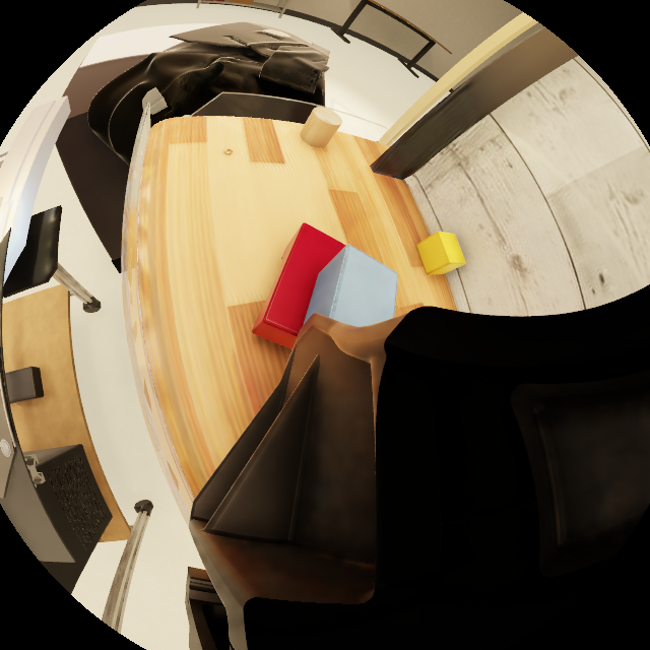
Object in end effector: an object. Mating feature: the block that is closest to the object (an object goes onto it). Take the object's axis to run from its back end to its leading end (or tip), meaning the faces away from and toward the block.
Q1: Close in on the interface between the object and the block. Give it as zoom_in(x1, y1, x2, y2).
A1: zoom_in(110, 140, 490, 520)
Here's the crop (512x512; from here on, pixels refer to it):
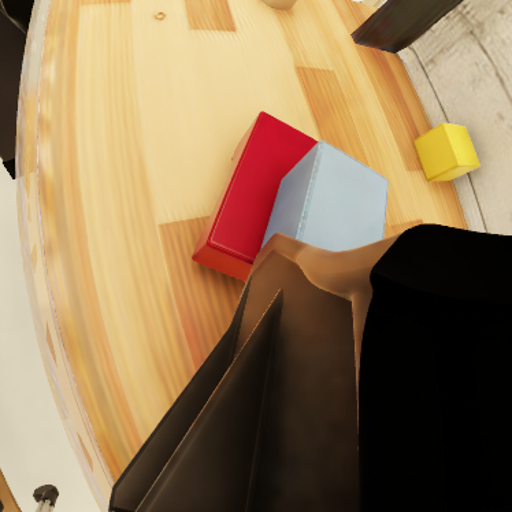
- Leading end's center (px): (295, 266)
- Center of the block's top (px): (272, 185)
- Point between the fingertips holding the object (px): (310, 262)
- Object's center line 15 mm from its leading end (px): (319, 254)
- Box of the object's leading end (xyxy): [233, 178, 341, 365]
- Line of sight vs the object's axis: 33°
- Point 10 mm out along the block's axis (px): (284, 174)
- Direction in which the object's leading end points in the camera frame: [-0.47, 0.30, 0.83]
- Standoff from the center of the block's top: 4.5 mm
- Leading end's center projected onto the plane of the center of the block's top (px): (289, 269)

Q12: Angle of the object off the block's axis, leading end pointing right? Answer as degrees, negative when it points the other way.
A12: -1

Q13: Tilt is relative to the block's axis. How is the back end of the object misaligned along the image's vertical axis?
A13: Tilted up

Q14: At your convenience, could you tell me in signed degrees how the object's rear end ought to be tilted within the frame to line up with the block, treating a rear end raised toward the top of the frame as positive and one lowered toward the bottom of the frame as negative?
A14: -5°

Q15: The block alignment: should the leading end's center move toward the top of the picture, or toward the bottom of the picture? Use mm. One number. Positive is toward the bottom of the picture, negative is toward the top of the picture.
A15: -30.2

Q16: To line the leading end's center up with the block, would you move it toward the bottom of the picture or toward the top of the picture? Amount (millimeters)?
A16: 30.2 mm up
